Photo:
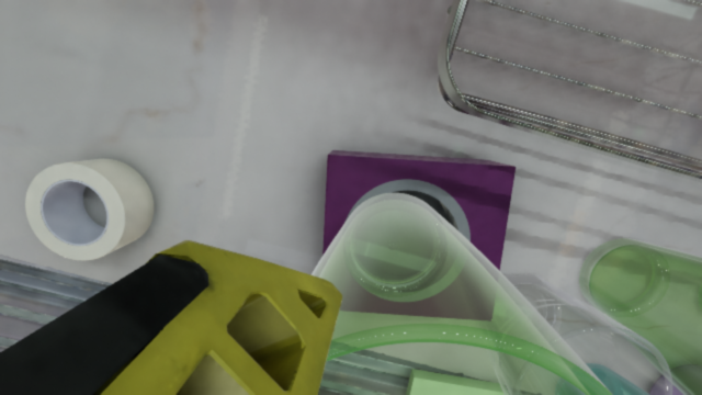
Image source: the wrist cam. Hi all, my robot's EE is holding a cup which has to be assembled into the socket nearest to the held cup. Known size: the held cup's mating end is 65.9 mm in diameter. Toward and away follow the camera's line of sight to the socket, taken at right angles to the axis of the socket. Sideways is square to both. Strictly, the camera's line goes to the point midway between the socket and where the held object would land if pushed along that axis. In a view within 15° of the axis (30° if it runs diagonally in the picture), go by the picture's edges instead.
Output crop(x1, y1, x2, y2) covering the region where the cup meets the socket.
crop(210, 55, 550, 395)
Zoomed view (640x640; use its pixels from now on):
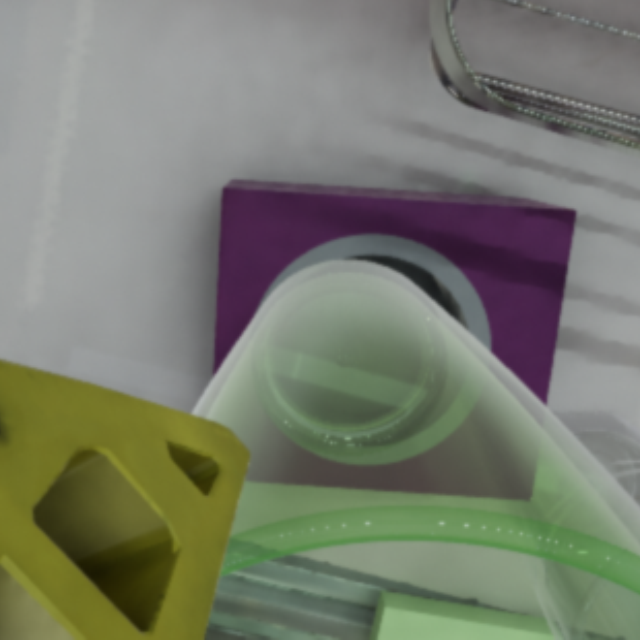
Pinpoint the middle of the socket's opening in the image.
(369, 353)
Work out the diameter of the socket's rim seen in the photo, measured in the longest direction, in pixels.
202 px
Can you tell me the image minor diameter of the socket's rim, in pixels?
190 px
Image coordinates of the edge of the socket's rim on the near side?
(336, 261)
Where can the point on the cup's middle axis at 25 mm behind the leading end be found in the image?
(350, 387)
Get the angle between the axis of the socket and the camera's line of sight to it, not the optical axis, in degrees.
20°
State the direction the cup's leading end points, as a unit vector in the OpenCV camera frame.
[0.08, -0.25, 0.96]
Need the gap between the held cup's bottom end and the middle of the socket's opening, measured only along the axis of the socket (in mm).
15 mm
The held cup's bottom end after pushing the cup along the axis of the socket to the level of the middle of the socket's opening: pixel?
(341, 338)
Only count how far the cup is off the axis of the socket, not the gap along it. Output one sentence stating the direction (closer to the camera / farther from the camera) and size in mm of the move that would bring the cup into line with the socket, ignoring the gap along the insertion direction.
Move it 8 mm farther from the camera.
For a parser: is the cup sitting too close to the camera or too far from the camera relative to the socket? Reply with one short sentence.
It is too close to the camera.
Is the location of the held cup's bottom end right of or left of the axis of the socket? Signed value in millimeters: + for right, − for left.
-7
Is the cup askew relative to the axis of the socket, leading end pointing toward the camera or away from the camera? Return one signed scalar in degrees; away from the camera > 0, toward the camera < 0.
-2
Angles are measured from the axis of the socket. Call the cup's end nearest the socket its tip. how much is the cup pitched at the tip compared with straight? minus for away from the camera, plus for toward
+2°
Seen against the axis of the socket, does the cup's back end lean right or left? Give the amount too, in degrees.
left, 4°
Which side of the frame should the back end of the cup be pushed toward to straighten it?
Right
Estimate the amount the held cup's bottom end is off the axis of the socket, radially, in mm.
11 mm
